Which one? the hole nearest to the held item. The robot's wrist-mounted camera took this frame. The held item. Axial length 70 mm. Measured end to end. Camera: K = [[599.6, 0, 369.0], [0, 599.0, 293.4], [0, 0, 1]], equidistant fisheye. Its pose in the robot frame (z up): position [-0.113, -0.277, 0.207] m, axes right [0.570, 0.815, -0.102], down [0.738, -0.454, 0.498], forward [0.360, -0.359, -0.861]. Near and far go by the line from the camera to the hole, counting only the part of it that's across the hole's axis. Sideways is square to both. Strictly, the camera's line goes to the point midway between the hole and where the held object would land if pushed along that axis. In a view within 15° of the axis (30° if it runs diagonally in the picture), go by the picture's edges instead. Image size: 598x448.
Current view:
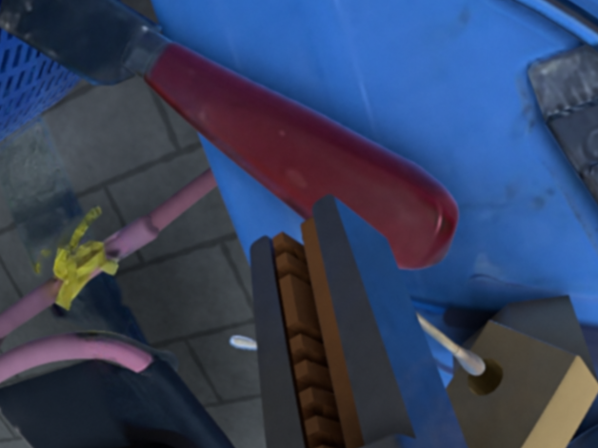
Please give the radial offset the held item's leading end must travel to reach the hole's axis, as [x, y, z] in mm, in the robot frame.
[-0.7, -1.4, -1.8]
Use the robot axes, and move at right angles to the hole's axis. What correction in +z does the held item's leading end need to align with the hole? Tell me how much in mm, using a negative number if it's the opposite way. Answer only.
-1.8
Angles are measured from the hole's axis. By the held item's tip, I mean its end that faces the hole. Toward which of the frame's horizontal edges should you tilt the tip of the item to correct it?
Toward the bottom edge
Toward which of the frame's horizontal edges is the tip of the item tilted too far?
Toward the top edge
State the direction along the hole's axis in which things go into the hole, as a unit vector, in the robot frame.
[0.94, 0.00, -0.35]
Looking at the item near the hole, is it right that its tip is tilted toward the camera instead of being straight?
No
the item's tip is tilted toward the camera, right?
no
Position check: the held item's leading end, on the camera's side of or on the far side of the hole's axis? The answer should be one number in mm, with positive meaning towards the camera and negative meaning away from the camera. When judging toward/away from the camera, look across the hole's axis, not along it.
2.4
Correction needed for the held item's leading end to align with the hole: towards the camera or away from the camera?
away
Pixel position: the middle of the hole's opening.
(485, 376)
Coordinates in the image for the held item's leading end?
(479, 369)
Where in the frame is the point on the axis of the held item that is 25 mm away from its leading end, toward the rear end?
(434, 333)
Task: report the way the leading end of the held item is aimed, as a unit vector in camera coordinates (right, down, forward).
[0.53, 0.41, 0.74]
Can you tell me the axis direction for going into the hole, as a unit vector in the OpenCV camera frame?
[0.57, 0.51, 0.64]
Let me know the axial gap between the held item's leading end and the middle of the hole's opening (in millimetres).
7.0 mm
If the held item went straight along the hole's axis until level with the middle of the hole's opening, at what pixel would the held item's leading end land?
(491, 380)
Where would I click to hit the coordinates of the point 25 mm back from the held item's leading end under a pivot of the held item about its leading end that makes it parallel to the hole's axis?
(429, 320)
